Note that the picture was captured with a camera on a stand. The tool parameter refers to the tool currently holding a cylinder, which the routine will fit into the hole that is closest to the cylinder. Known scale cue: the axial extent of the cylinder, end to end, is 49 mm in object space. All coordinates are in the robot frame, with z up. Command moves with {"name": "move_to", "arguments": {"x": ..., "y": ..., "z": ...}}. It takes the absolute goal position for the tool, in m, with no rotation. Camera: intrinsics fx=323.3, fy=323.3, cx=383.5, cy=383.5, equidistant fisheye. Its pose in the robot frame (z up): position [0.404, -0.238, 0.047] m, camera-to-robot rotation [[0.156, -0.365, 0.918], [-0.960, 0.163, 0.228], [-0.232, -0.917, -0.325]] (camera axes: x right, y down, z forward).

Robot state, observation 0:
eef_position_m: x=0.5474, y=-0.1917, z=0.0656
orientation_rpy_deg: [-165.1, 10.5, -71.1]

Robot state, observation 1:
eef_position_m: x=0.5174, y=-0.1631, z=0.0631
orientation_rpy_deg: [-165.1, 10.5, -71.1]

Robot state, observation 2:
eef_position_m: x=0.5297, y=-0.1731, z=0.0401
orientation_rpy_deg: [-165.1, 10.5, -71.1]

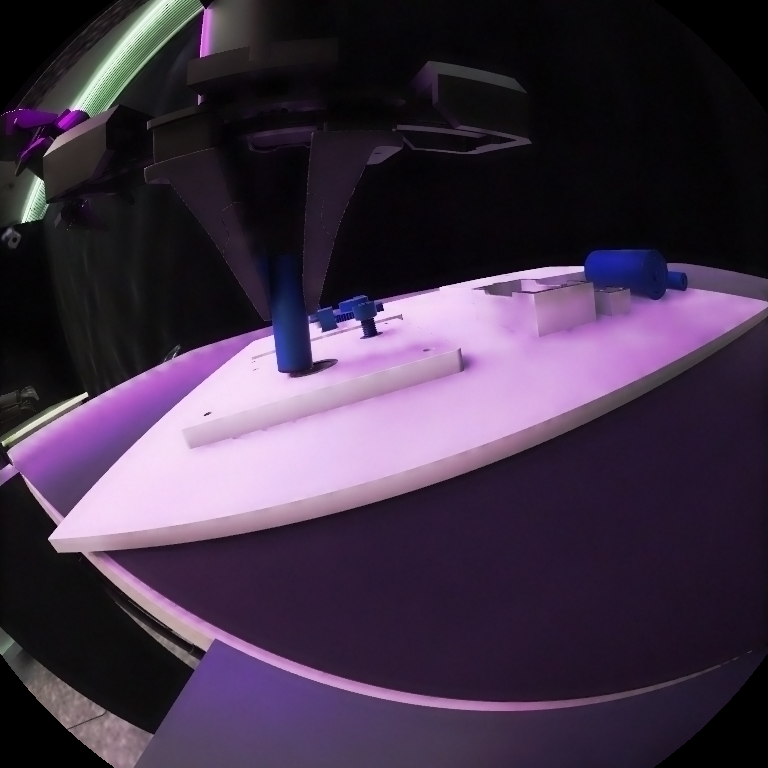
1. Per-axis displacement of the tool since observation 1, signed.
x=0.0123, y=-0.0100, z=-0.0230

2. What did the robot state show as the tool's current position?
x=0.5297, y=-0.1731, z=0.0401
